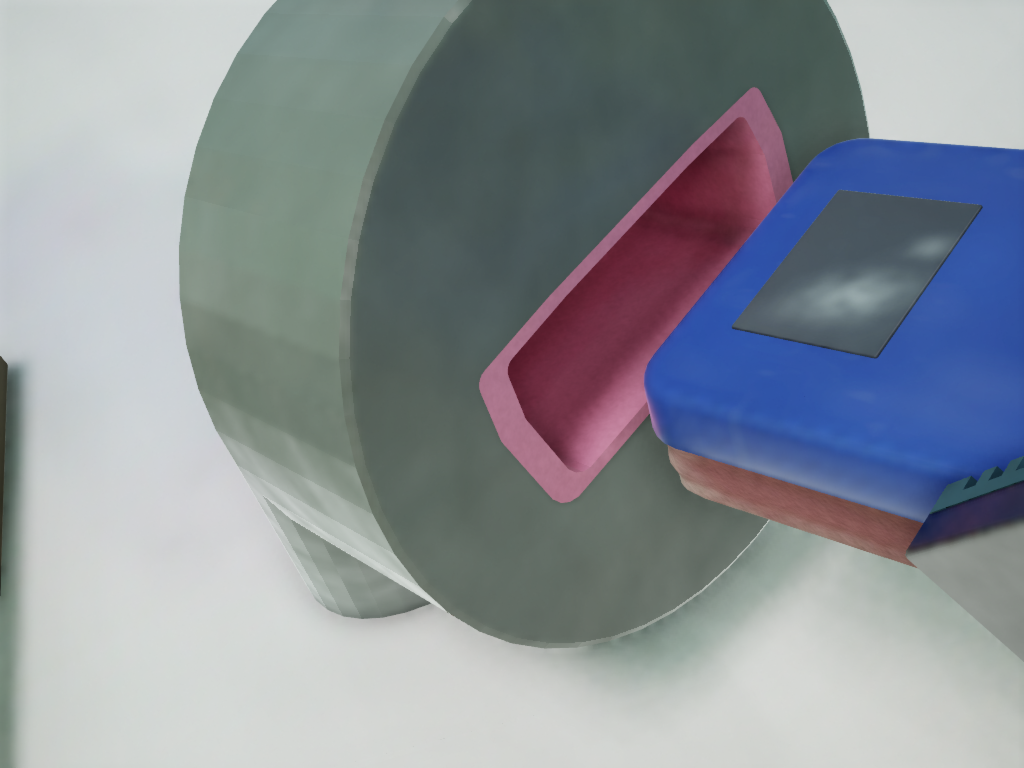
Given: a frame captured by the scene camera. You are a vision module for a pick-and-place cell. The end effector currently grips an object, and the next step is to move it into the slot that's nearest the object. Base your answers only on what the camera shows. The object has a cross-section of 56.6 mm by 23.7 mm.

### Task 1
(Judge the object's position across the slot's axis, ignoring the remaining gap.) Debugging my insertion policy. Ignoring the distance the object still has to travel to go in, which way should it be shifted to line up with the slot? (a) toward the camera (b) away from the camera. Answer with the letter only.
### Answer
a
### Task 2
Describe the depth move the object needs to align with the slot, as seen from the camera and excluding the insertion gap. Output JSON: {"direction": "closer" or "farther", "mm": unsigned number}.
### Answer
{"direction": "closer", "mm": 6.9}
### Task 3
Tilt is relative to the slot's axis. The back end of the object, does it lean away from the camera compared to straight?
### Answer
Yes
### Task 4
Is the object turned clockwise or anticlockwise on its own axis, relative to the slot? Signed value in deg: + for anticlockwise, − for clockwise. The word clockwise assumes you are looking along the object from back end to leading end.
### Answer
-1
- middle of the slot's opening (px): (659, 294)
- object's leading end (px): (747, 309)
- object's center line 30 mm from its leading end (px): (946, 347)
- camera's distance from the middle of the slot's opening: 17.9 cm
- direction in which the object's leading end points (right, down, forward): [-0.70, -0.20, 0.68]
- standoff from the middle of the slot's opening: 0.0108 m
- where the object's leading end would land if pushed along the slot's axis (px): (690, 295)
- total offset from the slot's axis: 0.0070 m
